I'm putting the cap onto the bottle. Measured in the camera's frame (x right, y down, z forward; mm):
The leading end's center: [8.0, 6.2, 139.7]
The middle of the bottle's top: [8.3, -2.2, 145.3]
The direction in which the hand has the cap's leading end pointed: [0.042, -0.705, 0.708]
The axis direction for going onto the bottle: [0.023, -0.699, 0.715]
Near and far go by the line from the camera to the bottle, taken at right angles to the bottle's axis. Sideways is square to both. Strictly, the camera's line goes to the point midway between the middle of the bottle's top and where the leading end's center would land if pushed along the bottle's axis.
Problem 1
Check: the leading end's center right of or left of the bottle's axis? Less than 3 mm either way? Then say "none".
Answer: none

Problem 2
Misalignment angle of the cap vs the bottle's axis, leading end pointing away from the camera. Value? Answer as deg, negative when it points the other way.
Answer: 0

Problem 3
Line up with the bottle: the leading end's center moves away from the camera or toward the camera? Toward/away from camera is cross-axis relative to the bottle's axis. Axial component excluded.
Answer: toward

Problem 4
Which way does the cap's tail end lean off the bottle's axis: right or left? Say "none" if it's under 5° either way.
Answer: none
